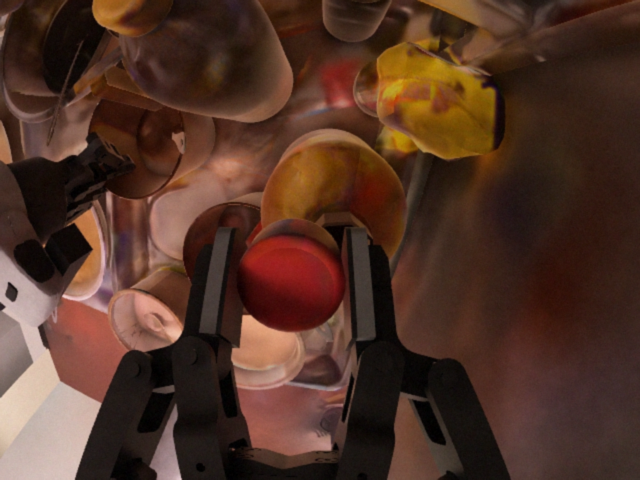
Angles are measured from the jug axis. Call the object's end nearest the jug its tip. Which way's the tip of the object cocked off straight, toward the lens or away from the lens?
Away

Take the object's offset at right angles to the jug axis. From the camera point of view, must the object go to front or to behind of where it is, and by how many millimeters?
To behind, 1.2 mm

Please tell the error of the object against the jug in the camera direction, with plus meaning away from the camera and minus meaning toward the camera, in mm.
-1.2 mm

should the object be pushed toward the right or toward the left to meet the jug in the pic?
toward the right

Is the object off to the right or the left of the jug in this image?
The left

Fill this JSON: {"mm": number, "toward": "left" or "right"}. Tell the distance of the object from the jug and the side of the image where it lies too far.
{"mm": 18.4, "toward": "left"}
